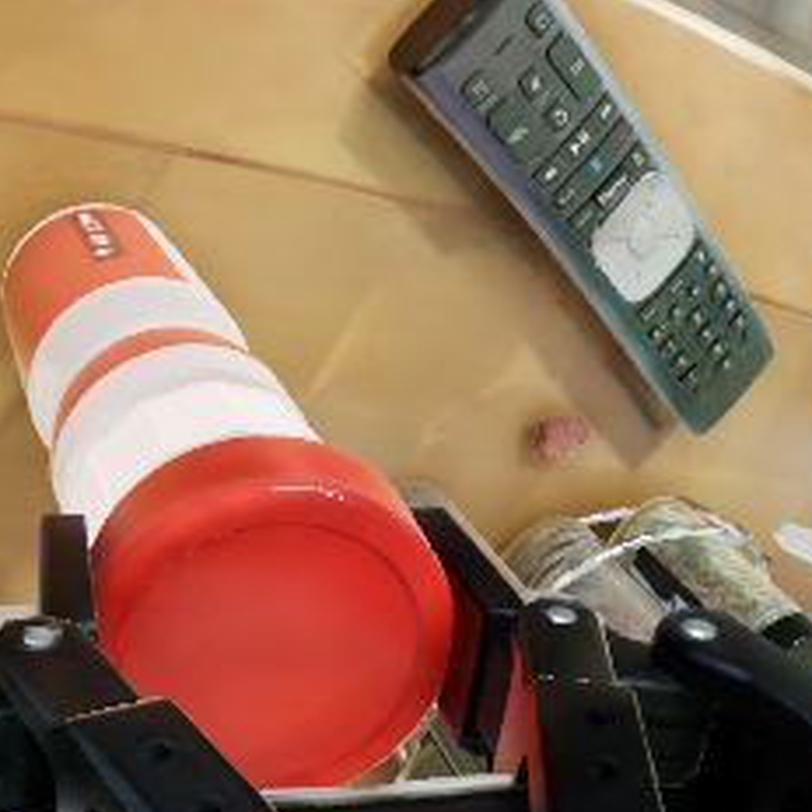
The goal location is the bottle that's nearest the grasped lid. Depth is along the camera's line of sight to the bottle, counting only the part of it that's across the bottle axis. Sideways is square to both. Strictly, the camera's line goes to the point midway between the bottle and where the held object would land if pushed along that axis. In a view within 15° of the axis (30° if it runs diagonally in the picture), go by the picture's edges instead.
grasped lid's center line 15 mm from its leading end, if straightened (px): (288, 658)
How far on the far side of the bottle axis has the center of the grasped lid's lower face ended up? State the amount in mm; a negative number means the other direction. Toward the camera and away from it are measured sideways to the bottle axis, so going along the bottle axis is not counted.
-2
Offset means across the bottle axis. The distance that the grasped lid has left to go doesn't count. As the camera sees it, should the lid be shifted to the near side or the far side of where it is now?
the far side
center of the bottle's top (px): (225, 549)
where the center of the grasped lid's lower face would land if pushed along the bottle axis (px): (224, 540)
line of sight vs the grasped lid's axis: 30°
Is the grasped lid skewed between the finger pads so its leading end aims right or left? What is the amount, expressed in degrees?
right, 3°
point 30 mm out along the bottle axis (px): (286, 663)
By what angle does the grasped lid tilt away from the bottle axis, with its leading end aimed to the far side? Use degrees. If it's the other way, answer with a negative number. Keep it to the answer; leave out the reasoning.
+13
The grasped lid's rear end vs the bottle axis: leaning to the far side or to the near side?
near side
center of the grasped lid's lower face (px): (255, 597)
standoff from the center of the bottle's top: 16 mm
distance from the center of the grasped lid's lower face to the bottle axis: 2 mm
